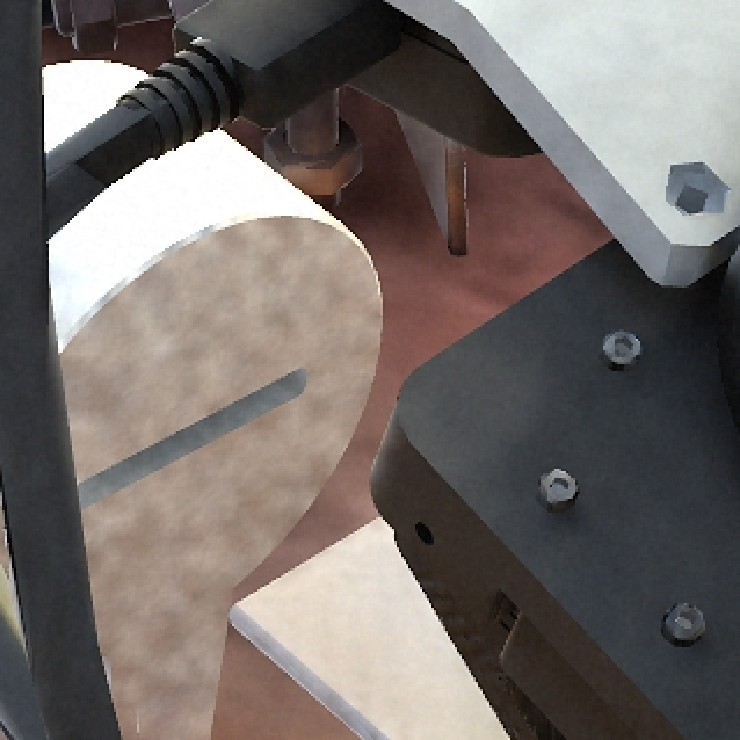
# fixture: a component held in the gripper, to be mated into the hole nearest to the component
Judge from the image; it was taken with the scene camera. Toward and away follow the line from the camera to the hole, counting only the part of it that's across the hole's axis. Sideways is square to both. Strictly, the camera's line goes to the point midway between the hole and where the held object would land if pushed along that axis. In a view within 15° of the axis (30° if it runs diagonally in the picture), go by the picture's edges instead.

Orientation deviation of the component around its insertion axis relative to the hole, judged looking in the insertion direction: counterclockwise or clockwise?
counterclockwise

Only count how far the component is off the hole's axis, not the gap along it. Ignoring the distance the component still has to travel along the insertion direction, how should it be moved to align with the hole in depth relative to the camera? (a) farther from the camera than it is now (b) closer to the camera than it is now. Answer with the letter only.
b

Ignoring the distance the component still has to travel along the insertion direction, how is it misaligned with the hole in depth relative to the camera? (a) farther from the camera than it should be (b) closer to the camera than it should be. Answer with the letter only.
a

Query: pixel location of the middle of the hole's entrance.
(184, 442)

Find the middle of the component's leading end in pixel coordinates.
(348, 542)

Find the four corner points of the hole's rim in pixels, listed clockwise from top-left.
(57, 494), (308, 363), (305, 392), (56, 523)

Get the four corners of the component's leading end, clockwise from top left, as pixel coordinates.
(228, 606), (465, 462), (464, 480), (228, 624)

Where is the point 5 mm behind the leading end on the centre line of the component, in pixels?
(376, 566)

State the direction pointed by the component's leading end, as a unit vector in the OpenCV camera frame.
[-0.63, -0.53, 0.56]

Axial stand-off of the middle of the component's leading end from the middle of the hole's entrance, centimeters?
2.32 cm

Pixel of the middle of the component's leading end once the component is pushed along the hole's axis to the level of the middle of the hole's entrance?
(220, 435)
